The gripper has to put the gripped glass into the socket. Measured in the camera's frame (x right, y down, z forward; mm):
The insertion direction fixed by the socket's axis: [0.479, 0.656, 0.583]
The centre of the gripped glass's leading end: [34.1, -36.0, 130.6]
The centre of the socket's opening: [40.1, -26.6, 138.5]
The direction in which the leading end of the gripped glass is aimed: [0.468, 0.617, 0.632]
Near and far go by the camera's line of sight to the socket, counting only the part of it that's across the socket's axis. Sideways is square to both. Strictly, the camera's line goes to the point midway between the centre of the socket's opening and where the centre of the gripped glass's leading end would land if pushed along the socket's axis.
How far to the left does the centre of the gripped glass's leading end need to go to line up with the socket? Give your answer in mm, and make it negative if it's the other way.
0.6

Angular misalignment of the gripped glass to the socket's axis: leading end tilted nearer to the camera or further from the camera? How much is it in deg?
further, 4 degrees

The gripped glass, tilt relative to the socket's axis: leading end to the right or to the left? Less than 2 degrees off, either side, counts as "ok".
ok
